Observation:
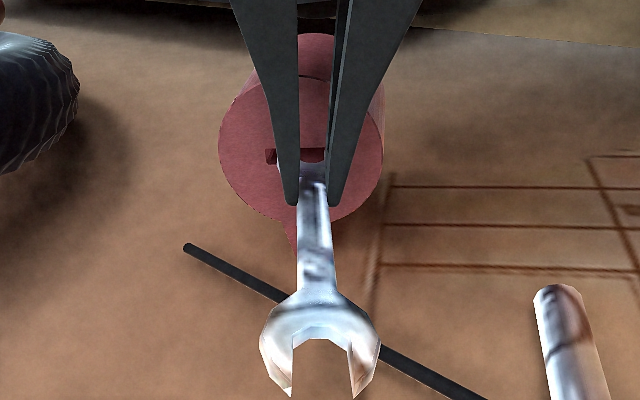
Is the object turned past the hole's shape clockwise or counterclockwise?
clockwise
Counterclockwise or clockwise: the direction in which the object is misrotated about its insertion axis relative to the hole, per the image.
clockwise
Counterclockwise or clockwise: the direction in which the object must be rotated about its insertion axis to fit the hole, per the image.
counterclockwise
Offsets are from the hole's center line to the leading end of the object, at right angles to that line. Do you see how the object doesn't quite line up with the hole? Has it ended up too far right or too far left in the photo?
It's ended up too far right.
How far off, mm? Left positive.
-3 mm
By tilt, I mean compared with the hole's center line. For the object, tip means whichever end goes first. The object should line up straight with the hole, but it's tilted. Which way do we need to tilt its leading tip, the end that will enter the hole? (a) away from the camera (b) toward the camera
b
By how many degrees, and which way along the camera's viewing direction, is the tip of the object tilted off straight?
5° away from the camera
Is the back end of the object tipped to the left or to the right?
right
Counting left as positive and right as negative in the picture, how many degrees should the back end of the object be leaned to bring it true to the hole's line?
7°
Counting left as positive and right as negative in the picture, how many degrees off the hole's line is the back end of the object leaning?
-7°
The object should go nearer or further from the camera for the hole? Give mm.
Further, 4 mm.
